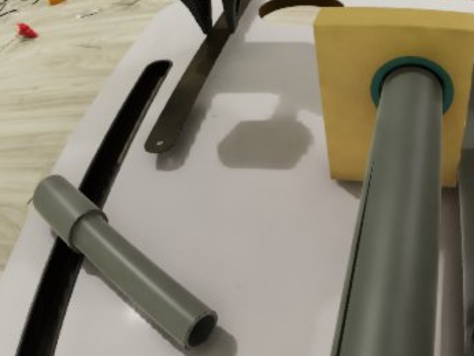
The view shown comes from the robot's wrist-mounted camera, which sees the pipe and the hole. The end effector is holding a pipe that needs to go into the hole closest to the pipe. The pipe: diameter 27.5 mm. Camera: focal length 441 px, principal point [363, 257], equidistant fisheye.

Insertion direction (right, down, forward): [0.12, -0.81, 0.58]
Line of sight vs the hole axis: 33°
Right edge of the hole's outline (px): [445, 95]
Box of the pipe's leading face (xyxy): [382, 66, 441, 116]
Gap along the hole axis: 2.3 mm
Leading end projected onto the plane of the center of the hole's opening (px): [412, 89]
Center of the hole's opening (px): [412, 92]
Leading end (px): [412, 92]
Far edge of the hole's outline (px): [410, 119]

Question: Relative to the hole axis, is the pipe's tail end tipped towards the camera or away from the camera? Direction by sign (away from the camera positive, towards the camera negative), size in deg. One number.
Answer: -1
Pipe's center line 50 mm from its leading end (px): [405, 160]
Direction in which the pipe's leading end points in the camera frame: [0.13, -0.79, 0.59]
